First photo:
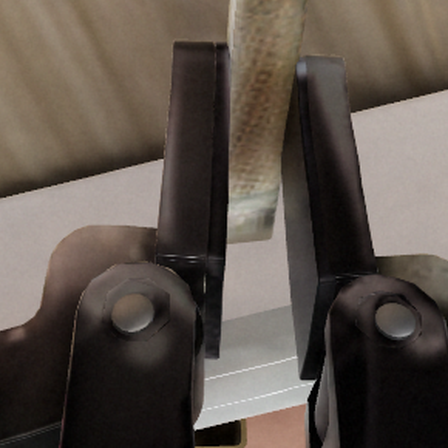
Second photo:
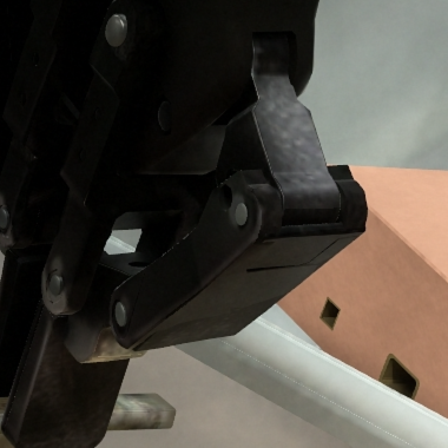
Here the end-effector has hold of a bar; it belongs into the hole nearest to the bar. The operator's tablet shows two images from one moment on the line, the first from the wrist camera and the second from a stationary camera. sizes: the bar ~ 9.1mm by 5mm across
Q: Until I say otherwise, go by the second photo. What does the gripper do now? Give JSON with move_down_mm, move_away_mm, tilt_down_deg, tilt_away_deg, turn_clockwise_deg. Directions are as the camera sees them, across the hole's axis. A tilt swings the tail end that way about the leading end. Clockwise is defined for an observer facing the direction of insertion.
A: {"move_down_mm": -5.9, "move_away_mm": -6.9, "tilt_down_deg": -1, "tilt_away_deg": -1, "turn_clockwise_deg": 7}
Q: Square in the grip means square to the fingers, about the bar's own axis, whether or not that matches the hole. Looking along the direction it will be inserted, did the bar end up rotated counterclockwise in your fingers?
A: Yes
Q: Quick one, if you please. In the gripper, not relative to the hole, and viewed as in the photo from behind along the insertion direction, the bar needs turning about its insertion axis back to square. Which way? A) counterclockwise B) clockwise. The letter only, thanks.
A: B
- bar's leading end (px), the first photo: [243, 230]
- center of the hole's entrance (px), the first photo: [212, 428]
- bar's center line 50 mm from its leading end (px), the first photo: [267, 14]
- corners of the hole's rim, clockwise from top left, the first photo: [184, 411], [240, 410], [241, 445], [184, 447]
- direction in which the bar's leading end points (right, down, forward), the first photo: [-0.10, 0.65, 0.75]
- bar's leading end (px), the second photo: [164, 410]
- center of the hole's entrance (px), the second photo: [399, 382]
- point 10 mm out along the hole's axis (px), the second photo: [365, 382]
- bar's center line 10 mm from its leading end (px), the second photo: [126, 411]
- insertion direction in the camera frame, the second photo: [0.76, 0.04, 0.64]
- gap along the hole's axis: 61.2 mm
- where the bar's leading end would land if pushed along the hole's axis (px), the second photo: [380, 407]
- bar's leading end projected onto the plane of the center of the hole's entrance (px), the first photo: [225, 386]
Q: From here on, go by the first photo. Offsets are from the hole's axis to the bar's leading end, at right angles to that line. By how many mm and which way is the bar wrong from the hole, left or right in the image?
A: 1.5 mm right
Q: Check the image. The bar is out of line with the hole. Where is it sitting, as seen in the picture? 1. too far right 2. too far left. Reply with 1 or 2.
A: 1
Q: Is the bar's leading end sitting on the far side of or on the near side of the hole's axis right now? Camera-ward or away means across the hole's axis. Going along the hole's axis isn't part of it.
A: far side
